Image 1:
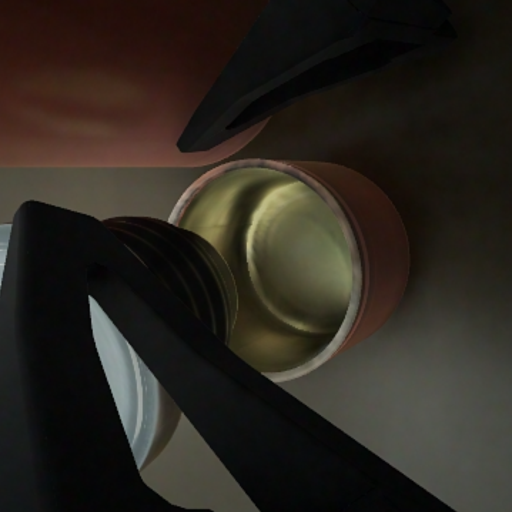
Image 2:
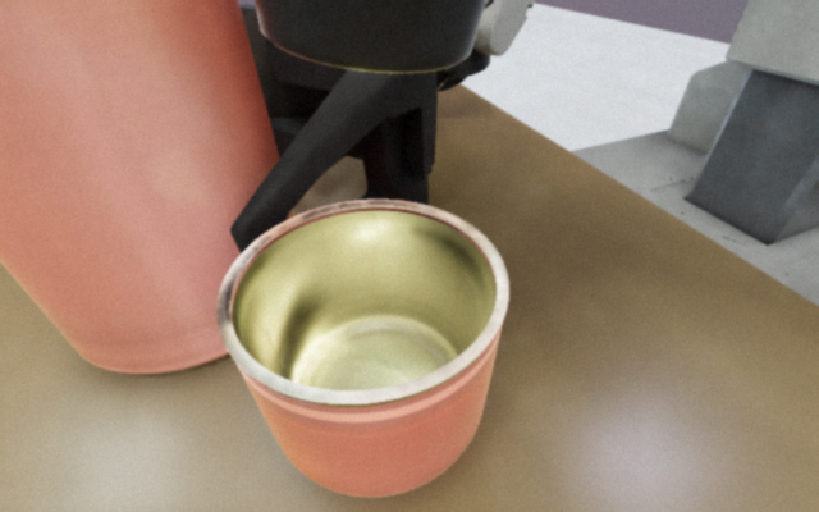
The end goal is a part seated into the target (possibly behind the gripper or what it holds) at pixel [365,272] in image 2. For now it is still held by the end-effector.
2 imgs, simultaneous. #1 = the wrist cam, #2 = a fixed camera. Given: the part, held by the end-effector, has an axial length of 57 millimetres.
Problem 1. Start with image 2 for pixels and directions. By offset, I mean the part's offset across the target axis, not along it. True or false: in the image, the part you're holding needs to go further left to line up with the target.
True
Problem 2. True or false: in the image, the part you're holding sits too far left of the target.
False
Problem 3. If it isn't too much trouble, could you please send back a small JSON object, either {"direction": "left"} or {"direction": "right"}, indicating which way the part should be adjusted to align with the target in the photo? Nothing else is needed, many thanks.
{"direction": "left"}
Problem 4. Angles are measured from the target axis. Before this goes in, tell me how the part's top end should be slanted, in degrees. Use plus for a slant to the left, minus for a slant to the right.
+7°
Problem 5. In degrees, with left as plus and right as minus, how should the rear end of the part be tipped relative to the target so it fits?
+7°
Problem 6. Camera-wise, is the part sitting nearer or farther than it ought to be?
farther
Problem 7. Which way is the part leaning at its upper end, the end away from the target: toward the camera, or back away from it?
Toward the camera
